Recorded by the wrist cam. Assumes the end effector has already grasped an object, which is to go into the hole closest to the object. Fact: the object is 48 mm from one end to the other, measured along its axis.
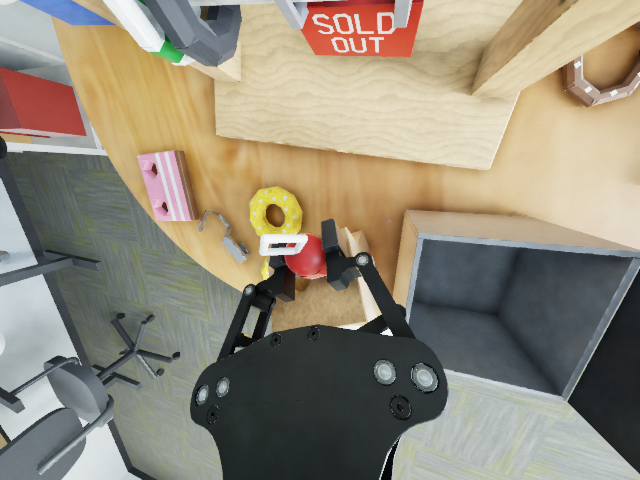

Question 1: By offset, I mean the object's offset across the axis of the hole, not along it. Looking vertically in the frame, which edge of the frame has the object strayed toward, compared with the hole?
The top edge
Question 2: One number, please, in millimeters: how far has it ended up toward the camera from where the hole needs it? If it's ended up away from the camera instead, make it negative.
+11.9 mm
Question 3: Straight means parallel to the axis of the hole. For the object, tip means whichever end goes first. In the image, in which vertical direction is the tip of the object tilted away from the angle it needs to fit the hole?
Up
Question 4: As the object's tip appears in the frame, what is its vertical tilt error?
Tip tilted up
